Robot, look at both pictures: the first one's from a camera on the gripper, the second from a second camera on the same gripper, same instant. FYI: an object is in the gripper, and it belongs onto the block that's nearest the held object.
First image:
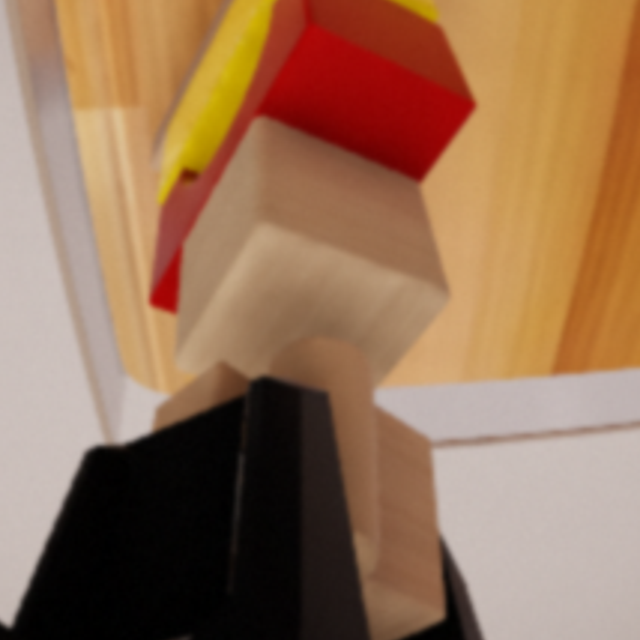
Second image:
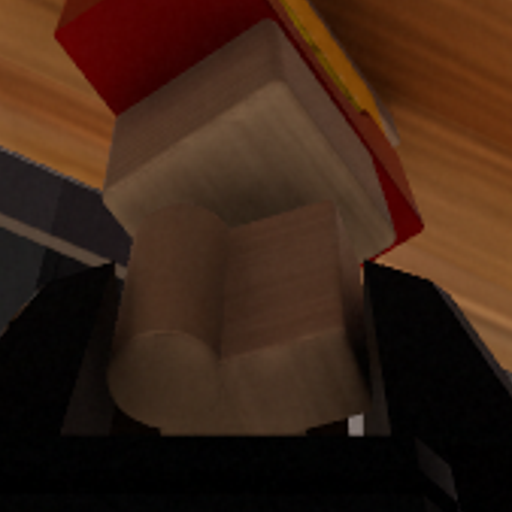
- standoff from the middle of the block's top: 14.7 mm
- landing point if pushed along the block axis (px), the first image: (290, 339)
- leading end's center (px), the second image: (244, 296)
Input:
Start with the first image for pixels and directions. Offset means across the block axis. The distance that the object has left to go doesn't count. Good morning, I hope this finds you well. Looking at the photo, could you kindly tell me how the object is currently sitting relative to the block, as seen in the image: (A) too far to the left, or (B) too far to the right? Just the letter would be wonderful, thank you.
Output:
A
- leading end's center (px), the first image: (294, 423)
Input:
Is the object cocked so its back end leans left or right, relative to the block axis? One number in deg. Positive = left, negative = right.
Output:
5
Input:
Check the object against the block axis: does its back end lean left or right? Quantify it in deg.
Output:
left, 5°
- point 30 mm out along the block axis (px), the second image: (258, 349)
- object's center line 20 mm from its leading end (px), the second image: (239, 403)
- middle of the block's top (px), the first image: (309, 338)
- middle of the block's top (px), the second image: (250, 222)
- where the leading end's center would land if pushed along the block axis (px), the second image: (241, 238)
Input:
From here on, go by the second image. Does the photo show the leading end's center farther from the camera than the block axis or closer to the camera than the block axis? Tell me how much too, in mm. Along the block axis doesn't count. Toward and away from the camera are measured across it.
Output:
farther, 2.3 mm
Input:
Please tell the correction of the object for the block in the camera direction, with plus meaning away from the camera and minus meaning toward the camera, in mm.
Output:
-2.3 mm
